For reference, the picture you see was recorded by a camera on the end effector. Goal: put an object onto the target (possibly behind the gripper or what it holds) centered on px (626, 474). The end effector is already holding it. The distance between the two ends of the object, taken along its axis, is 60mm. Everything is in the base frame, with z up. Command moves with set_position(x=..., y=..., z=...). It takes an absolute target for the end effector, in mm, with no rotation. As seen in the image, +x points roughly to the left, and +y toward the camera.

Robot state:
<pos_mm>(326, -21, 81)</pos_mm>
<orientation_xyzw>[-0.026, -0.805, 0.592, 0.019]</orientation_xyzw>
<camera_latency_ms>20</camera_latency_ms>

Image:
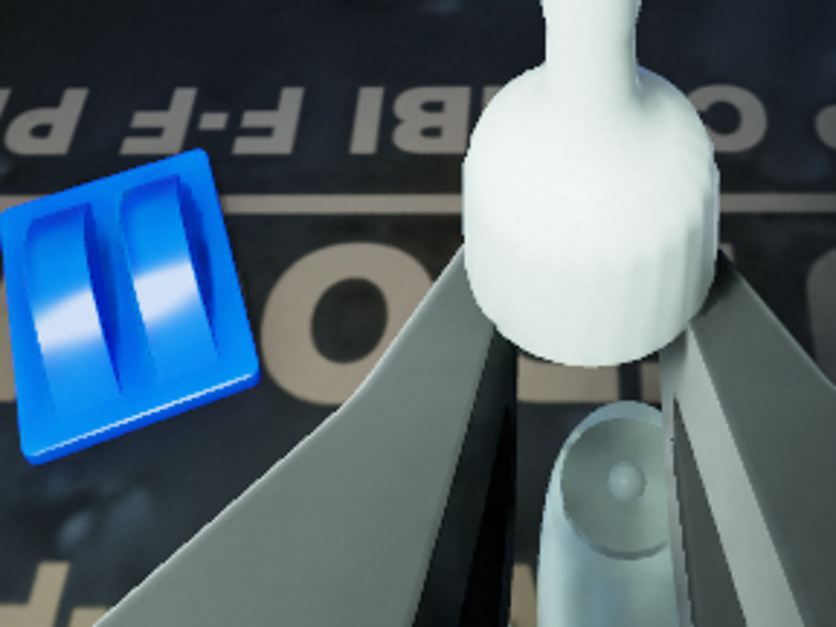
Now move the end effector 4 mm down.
set_position(x=326, y=-21, z=77)
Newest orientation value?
[-0.026, -0.805, 0.592, 0.019]
